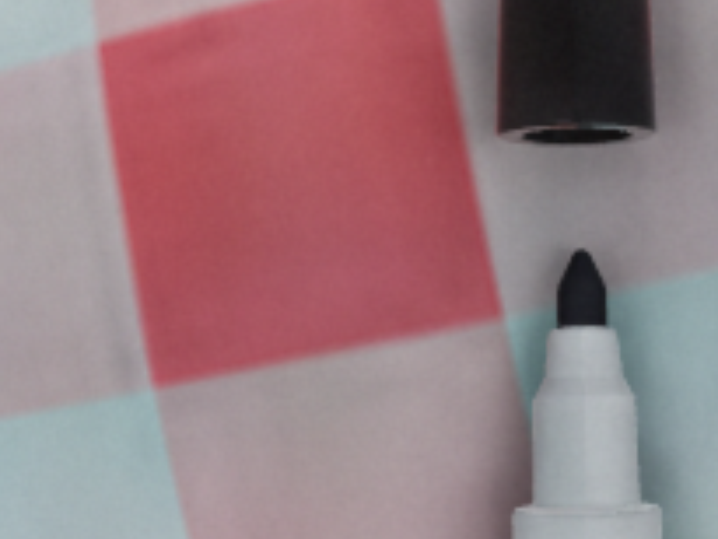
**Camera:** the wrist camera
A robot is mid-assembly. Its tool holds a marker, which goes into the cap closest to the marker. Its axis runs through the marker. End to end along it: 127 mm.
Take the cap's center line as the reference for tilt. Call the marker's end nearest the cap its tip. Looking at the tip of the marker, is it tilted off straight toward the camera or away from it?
Away
